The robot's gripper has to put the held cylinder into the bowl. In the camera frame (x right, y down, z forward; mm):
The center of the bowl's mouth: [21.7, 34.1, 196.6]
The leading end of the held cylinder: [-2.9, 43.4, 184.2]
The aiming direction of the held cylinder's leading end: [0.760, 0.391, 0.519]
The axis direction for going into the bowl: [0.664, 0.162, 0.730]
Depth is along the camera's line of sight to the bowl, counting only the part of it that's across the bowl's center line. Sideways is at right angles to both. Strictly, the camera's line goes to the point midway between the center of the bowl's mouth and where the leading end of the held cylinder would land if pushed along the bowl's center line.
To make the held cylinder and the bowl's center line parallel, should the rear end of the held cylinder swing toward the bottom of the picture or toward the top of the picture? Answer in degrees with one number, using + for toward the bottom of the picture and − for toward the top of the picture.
15
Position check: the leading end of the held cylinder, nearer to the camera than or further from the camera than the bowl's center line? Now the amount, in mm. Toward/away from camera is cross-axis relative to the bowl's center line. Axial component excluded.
further, 11 mm
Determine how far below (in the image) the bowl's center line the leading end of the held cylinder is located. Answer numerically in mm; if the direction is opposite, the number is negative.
12
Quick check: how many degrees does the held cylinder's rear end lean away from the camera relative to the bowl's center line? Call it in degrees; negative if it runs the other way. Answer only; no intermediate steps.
11
